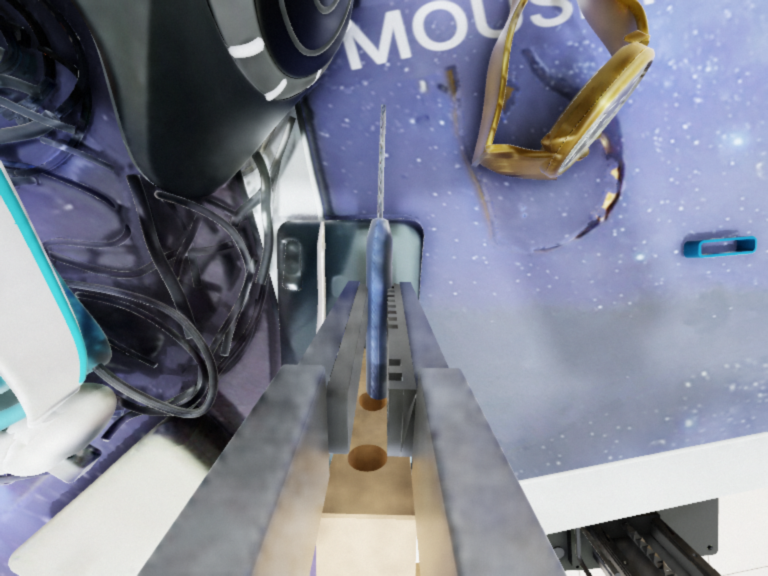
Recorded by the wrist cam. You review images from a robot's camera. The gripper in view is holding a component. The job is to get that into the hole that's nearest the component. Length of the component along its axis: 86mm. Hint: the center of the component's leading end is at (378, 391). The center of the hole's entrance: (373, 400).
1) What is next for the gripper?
Tilt the component's tail end 4° farther from the camera, pivoting on its leading end. Move the component 2 mm left and 5 mm farther from the camera. Then guide it straight in.

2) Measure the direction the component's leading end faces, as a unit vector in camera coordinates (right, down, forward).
[-0.01, 0.99, 0.17]

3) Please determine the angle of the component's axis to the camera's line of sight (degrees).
61°

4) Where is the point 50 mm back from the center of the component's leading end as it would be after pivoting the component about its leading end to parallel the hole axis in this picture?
(381, 235)

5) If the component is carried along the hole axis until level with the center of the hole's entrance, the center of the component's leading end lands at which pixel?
(378, 407)

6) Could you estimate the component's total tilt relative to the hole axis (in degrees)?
4°
